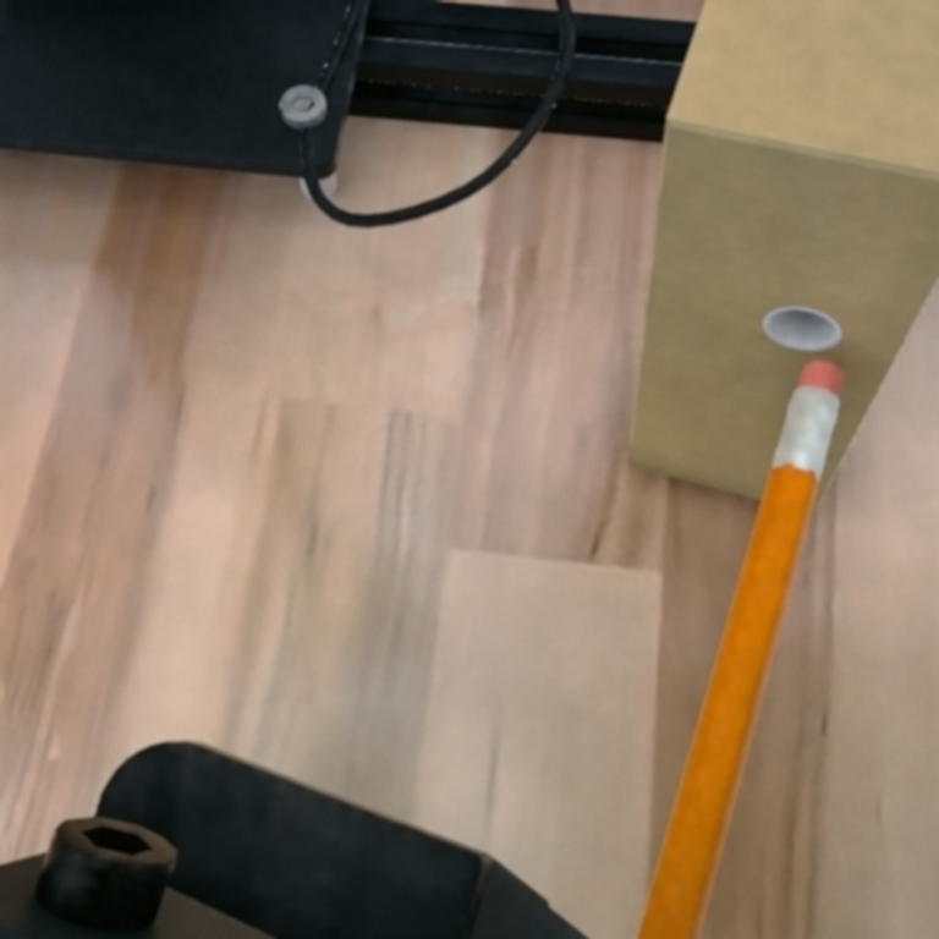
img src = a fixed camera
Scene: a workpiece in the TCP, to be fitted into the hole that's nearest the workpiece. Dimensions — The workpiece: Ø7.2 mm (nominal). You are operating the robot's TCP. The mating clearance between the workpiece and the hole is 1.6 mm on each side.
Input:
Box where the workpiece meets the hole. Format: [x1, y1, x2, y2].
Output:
[579, 300, 939, 660]
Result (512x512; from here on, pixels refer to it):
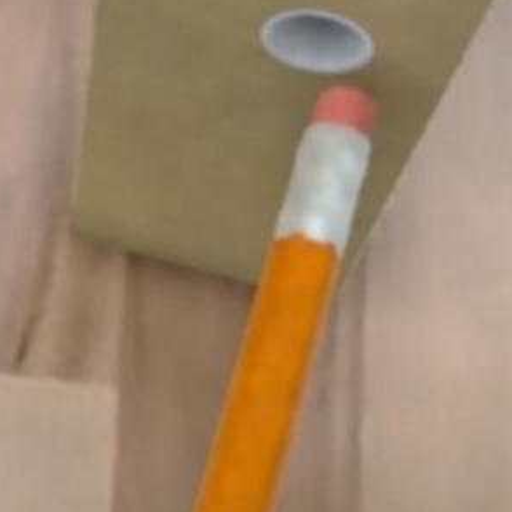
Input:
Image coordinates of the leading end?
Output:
[348, 99]
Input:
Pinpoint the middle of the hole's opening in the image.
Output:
[316, 42]
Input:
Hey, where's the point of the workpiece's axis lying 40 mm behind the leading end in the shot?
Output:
[256, 432]
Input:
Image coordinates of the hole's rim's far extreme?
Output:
[310, 68]
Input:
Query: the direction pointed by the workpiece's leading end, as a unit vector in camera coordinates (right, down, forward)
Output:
[0.35, -0.85, 0.39]
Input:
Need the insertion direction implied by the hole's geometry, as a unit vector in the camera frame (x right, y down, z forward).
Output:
[0.31, -0.88, 0.36]
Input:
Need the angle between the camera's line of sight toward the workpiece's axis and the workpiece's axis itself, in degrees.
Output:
56.9 deg
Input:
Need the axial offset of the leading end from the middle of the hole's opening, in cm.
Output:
0.4 cm
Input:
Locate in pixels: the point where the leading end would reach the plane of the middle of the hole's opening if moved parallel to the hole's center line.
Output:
[354, 72]
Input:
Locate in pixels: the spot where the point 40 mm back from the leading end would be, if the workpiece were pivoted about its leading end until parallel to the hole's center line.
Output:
[266, 440]
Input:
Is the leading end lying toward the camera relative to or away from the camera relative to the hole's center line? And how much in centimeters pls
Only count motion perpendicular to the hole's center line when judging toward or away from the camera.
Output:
Away, 0.4 cm
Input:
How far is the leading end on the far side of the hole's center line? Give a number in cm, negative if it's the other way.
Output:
0.4
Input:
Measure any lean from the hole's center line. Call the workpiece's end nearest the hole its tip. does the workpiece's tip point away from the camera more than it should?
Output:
yes
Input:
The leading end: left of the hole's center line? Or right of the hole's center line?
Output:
Right
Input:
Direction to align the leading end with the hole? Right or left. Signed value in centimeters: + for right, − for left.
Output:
-0.5
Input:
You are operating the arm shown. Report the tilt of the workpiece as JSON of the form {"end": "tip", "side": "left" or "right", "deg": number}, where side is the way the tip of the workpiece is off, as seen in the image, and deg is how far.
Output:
{"end": "tip", "side": "right", "deg": 1.7}
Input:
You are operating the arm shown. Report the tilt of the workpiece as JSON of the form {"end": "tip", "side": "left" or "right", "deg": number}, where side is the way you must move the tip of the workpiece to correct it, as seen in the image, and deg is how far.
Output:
{"end": "tip", "side": "left", "deg": 1.7}
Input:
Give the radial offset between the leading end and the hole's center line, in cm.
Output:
0.6 cm
